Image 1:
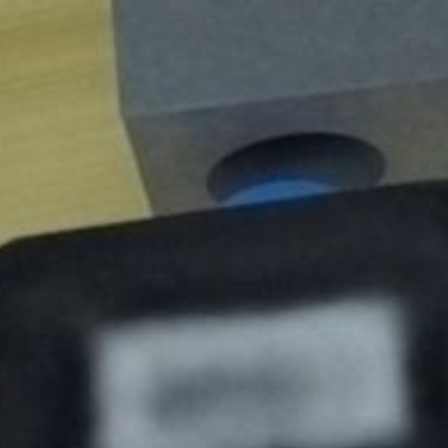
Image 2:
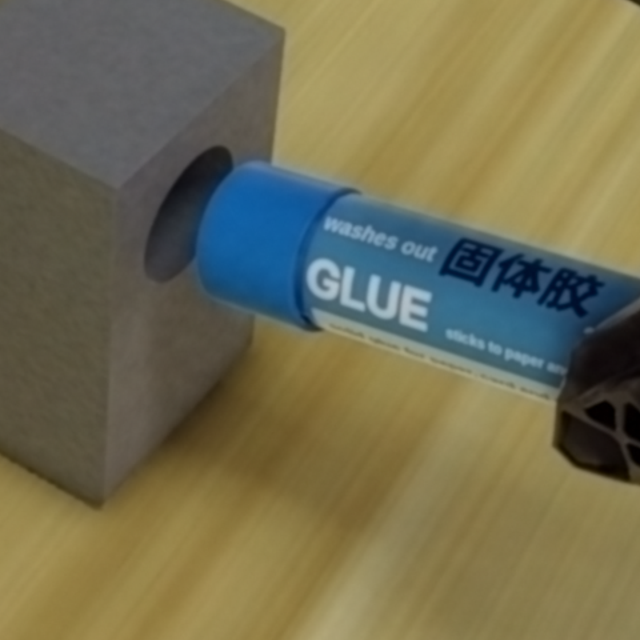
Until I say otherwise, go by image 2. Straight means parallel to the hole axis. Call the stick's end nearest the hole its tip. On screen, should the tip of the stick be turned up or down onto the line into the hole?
up

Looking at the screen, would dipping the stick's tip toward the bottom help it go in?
No

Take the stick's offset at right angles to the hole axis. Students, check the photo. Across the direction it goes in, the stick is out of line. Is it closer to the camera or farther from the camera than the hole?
Closer

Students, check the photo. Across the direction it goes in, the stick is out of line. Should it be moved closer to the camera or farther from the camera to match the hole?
Farther

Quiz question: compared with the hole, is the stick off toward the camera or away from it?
Toward it

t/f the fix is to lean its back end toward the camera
false

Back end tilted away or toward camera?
toward

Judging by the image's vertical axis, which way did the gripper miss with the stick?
Up

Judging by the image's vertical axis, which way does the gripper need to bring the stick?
Down

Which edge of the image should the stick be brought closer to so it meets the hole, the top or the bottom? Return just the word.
bottom
